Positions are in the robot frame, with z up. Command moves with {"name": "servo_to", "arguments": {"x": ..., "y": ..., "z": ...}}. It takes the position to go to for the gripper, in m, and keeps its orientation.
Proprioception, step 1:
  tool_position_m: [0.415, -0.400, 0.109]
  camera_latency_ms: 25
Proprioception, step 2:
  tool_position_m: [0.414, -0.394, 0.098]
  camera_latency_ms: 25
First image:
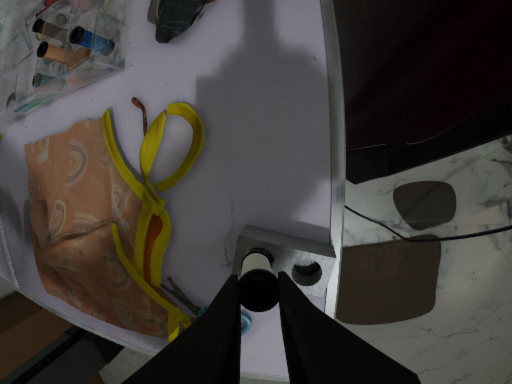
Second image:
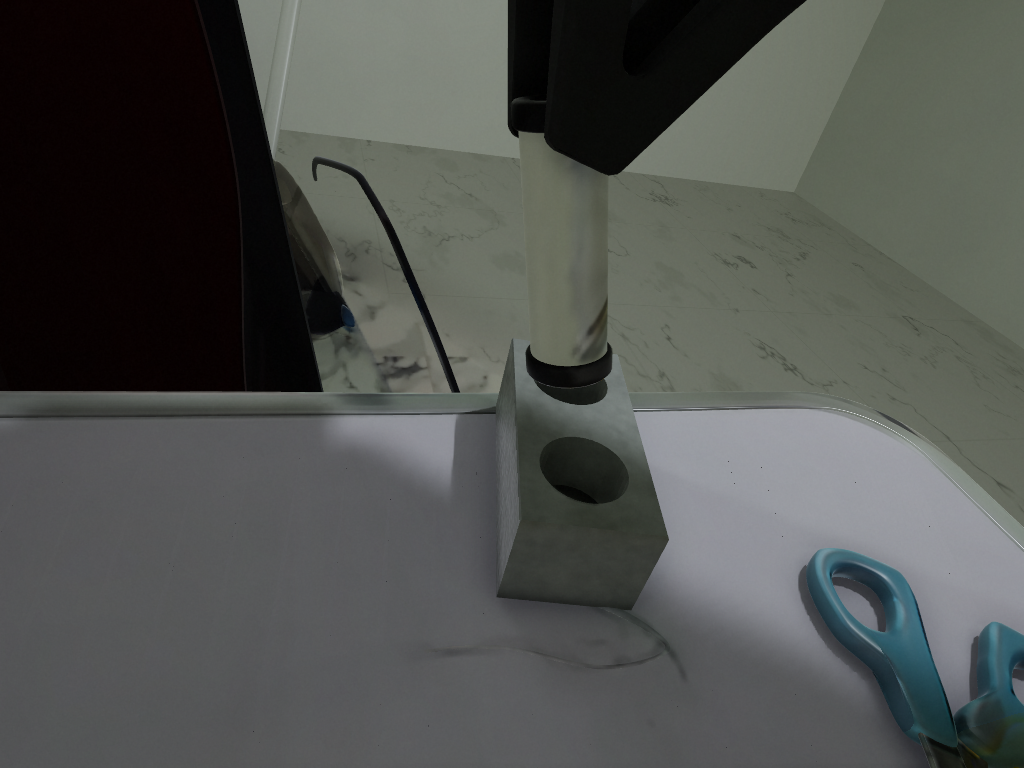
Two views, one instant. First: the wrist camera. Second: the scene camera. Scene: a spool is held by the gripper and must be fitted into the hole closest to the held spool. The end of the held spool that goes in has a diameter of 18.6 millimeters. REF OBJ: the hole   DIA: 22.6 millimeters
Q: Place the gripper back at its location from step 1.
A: {"name": "servo_to", "arguments": {"x": 0.415, "y": -0.400, "z": 0.109}}
